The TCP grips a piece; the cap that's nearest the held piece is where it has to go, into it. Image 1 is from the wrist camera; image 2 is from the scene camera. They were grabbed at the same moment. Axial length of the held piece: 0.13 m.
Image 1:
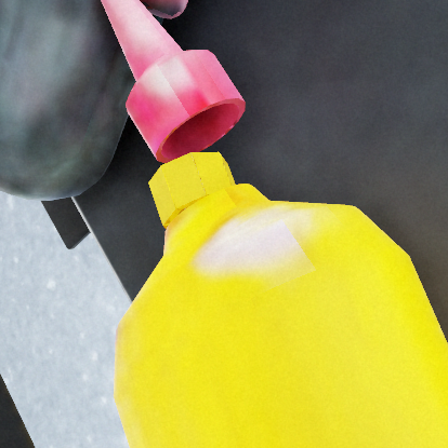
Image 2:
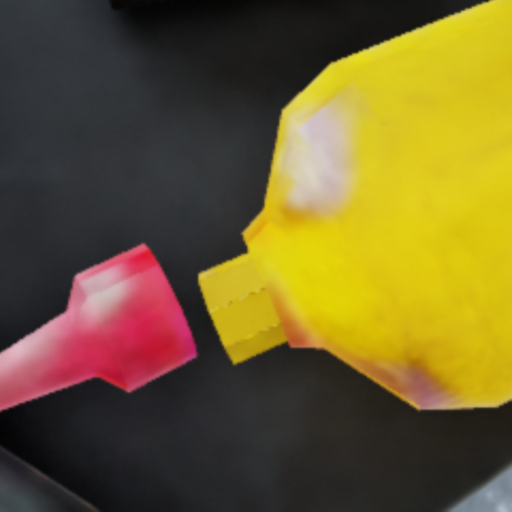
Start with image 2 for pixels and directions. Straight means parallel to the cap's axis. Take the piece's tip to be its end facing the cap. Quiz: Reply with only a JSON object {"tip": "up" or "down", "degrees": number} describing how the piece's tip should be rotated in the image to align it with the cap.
{"tip": "down", "degrees": 2}
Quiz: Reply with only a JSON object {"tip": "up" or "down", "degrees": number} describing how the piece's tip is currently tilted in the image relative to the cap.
{"tip": "up", "degrees": 2}
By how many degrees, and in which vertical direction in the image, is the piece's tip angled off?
2° up
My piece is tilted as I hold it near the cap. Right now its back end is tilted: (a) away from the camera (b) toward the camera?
b
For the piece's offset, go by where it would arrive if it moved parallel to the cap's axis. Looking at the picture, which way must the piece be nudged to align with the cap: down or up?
Up
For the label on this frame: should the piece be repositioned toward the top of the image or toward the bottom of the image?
Top
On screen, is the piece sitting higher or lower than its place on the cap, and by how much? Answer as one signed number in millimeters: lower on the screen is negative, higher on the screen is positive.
-5.7 mm
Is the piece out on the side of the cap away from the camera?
No
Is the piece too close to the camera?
Yes.
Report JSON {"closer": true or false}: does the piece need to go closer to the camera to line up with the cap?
{"closer": false}
